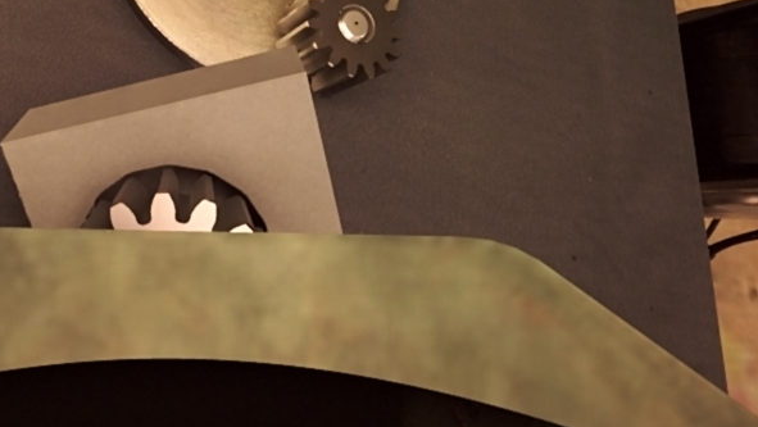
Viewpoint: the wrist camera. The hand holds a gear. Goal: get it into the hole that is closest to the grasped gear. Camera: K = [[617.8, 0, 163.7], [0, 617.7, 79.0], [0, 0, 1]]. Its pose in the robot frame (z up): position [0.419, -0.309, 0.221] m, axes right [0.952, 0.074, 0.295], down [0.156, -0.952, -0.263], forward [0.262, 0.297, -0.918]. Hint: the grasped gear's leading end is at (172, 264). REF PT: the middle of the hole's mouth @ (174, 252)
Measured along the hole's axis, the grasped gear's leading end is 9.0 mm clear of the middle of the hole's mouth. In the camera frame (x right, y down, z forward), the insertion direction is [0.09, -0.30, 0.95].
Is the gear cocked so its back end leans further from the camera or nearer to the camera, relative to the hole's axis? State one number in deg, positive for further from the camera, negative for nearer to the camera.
-17
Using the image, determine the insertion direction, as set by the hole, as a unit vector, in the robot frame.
[0.29, 0.57, -0.77]
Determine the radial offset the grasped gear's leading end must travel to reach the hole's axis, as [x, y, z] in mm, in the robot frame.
[0.4, -2.2, -1.5]
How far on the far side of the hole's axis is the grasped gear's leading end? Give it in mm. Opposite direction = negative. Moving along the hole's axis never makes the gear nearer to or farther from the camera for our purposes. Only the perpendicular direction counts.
-3
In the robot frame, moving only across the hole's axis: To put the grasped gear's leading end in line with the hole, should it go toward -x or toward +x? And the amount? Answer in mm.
0 mm
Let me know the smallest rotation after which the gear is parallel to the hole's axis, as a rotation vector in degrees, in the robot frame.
[16, -2, 5]
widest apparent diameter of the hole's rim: 191 px
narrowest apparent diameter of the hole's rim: 164 px
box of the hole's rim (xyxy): [81, 166, 270, 330]
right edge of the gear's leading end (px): (268, 278)
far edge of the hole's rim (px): (163, 330)
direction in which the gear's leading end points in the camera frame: [0.05, -0.02, 1.00]
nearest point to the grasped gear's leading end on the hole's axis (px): (171, 274)
